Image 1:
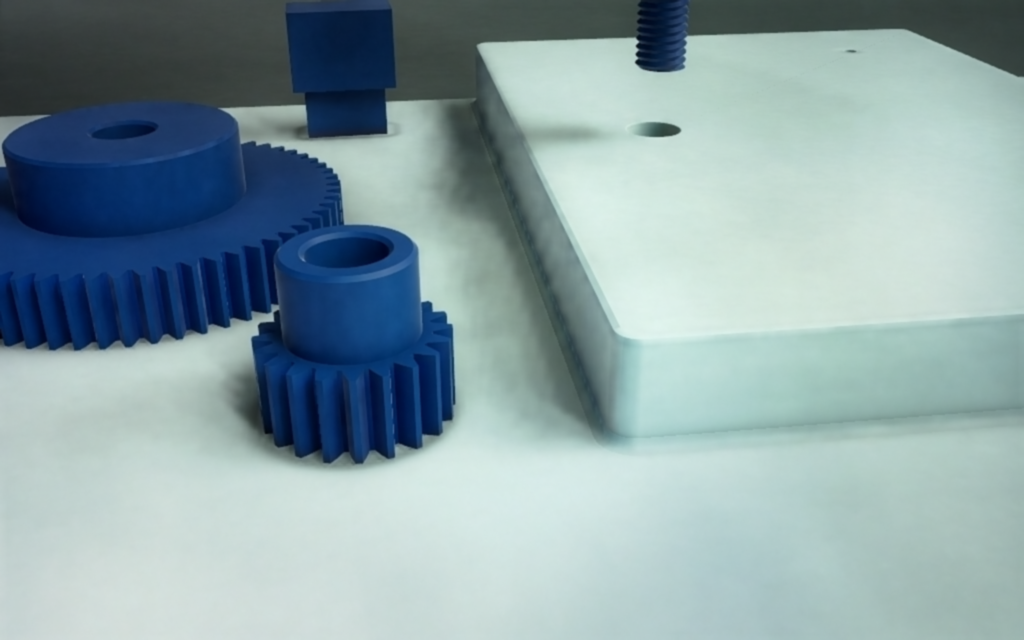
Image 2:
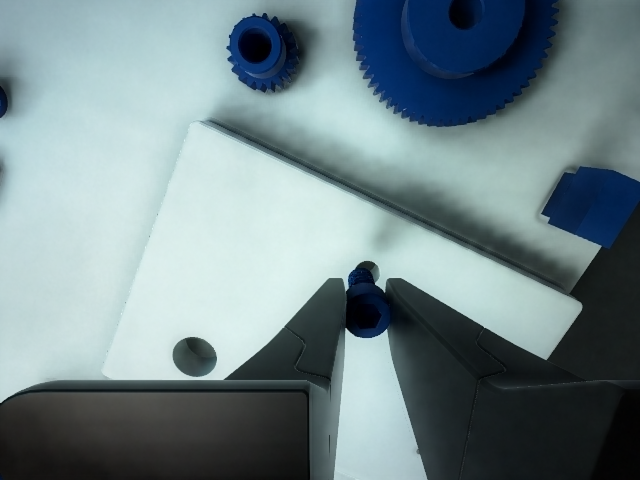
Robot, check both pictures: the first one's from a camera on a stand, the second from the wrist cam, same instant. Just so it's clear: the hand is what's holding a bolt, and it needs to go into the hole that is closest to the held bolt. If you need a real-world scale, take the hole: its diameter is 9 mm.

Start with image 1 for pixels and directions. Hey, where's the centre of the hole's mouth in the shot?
(653, 128)
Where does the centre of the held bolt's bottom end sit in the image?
(660, 66)
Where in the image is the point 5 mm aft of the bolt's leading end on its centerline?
(661, 35)
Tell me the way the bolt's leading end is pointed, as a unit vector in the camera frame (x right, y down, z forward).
[0.01, 0.89, 0.46]
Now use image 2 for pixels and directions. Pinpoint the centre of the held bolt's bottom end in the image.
(360, 278)
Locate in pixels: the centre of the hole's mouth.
(367, 273)
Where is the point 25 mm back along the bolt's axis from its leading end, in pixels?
(365, 310)
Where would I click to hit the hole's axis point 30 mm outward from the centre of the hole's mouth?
(376, 309)
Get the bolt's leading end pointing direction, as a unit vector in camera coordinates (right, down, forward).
[0.04, -0.24, 0.97]
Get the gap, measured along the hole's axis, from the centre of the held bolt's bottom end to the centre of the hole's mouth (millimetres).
12 mm
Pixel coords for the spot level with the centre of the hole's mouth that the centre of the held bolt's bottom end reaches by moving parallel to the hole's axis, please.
(358, 267)
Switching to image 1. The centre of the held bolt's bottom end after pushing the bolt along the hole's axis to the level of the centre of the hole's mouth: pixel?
(656, 135)
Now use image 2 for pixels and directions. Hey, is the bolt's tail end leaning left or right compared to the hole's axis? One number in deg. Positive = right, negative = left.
0
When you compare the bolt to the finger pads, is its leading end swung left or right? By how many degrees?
right, 3°
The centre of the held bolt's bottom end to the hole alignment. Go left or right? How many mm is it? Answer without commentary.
right, 3 mm
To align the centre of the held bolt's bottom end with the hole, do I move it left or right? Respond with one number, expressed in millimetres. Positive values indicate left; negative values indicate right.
-3
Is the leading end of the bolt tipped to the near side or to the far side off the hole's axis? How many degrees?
far side, 1°
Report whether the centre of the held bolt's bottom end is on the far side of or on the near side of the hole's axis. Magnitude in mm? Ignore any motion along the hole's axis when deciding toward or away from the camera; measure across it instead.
near side, 3 mm
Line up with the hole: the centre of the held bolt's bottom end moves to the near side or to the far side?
far side
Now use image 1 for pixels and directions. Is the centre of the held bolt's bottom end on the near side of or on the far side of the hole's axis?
near side
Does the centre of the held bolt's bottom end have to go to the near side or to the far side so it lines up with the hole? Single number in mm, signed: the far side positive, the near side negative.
4
